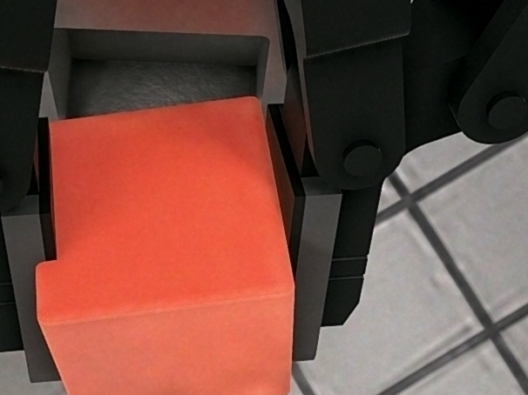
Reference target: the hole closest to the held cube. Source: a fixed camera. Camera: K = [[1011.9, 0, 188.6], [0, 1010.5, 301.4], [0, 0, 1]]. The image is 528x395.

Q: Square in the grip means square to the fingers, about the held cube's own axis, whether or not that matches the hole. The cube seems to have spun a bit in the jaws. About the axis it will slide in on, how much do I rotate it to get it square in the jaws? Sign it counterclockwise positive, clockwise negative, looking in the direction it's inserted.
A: -6°

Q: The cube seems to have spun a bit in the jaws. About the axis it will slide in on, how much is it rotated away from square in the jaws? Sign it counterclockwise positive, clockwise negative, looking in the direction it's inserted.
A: 6°

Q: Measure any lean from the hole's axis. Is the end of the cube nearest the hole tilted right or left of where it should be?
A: left

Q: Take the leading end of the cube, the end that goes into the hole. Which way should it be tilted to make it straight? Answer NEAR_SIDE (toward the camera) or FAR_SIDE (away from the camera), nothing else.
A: NEAR_SIDE

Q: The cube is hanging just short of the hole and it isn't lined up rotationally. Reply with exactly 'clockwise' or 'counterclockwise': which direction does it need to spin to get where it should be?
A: clockwise
